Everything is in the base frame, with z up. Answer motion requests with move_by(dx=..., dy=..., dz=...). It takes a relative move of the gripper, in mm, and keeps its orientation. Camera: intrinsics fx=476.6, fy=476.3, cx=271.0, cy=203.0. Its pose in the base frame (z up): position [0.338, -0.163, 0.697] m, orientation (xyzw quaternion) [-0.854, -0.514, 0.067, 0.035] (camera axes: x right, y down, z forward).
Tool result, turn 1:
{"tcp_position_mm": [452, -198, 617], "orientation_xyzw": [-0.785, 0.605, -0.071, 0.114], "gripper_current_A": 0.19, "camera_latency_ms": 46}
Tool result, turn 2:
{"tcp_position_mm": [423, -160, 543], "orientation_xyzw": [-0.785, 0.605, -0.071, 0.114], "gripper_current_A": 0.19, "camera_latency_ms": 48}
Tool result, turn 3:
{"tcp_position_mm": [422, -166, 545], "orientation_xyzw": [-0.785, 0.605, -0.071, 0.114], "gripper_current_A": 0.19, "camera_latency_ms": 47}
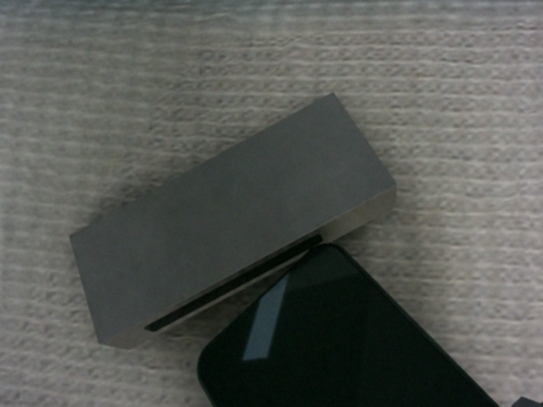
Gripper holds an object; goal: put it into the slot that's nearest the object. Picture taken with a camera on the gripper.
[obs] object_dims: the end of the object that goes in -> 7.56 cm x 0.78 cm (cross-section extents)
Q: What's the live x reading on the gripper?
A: 422
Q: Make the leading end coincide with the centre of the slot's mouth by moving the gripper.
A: move_by(dx=-10, dy=-6, dz=2)
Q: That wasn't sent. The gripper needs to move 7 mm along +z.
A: move_by(dx=0, dy=0, dz=7)
